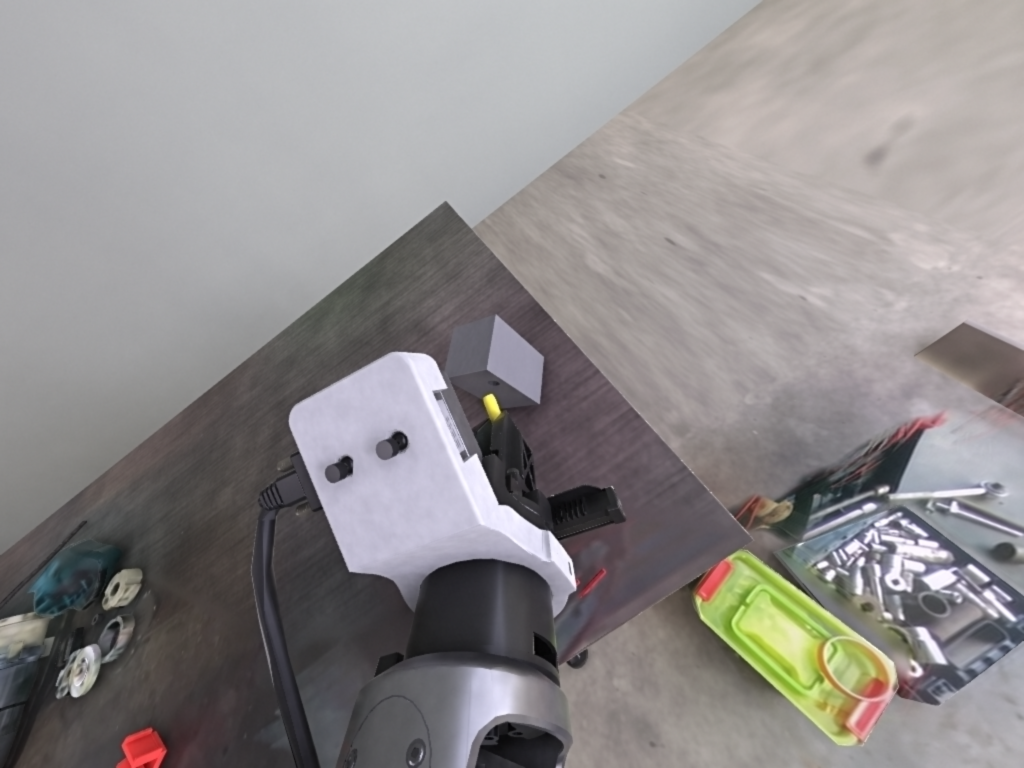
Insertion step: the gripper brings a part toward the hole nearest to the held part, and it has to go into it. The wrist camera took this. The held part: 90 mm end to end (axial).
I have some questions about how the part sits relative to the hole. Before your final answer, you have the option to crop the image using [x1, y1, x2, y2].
[450, 340, 550, 440]
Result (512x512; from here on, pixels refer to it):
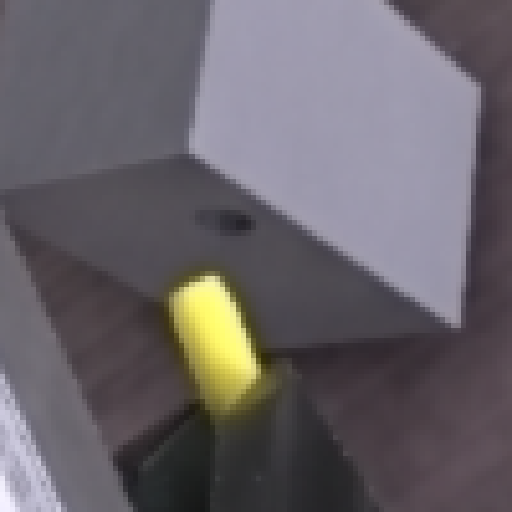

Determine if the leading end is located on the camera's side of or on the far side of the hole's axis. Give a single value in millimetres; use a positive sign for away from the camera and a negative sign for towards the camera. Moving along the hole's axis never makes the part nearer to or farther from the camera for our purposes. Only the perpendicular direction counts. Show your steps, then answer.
Leading end at [194, 287], hole at [223, 221]
Gap along the axis ≈ 14.9 mm
Pushed straight in, it lands at [209, 187]
Its miss has a component of 31.4 px towards the camera
Scale that way ≈ 2.76 px/mm
Offset = 31.4 / 2.76 = 11.4 mm
So: -11.4

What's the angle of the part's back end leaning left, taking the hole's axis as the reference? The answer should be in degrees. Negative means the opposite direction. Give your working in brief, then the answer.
Leading end at [194, 287]
10 mm back along its center line: [220, 356]
If it were straight, that would be at [182, 357]
The difference has a component of 37.3 px right
At about 7.53 px/mm, that's 37.3 / 7.53 = 5.0 mm
Its back end leans asin(5.0 / 10) = 30° that way, so its leading end points left
So: -30

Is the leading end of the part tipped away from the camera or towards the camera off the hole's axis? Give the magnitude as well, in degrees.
Towards, 9 degrees
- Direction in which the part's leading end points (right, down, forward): [-0.37, -0.91, 0.18]
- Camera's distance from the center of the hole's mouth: 23.3 cm
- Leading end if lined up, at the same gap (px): [208, 317]
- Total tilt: 31 degrees
